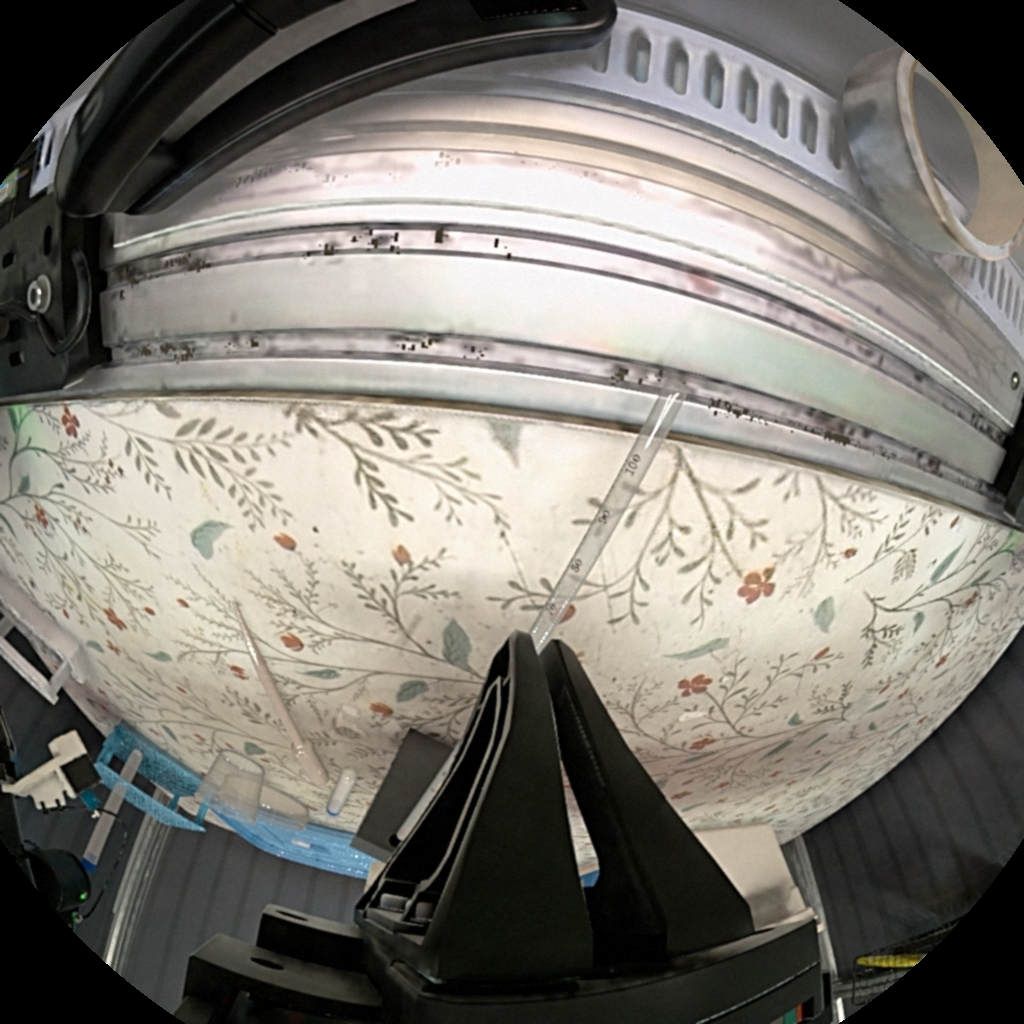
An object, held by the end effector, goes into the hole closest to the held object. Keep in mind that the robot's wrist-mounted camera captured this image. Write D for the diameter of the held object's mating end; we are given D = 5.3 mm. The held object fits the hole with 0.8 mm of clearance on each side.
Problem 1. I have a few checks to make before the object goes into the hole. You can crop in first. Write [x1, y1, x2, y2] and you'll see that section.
[360, 790, 460, 890]
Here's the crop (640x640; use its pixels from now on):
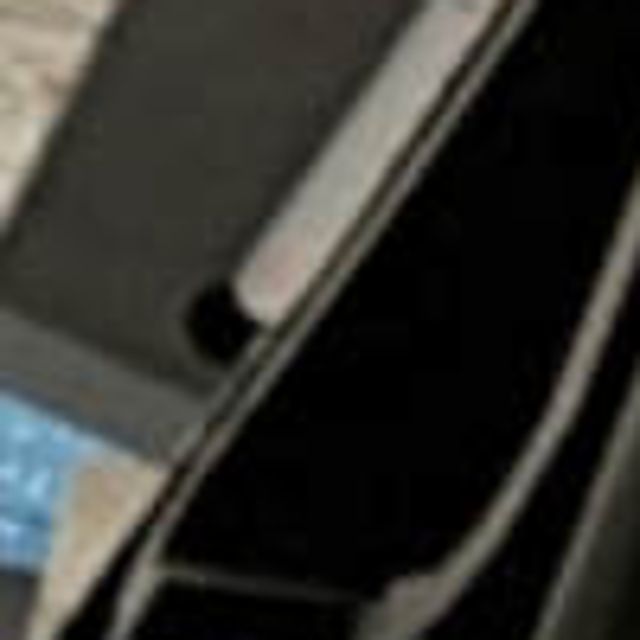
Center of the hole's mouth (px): (233, 325)
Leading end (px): (266, 298)
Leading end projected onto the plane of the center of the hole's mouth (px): (265, 299)
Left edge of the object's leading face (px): (233, 291)
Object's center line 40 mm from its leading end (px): (427, 80)
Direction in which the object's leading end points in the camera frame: [-0.42, 0.85, 0.31]
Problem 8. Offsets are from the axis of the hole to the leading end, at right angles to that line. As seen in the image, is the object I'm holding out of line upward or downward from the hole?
upward
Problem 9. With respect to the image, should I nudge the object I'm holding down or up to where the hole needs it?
down
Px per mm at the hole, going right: 14.4
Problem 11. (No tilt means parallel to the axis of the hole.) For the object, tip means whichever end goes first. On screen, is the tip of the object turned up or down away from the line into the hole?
down
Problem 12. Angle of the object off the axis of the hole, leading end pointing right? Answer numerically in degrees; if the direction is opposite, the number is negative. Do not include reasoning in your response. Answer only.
-1
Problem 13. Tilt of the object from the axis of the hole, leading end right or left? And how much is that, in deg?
Left, 1 degree
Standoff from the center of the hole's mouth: 0 mm
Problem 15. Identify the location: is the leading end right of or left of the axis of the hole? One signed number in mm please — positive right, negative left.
2
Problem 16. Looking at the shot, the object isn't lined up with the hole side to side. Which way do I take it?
Left
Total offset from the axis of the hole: 3 mm
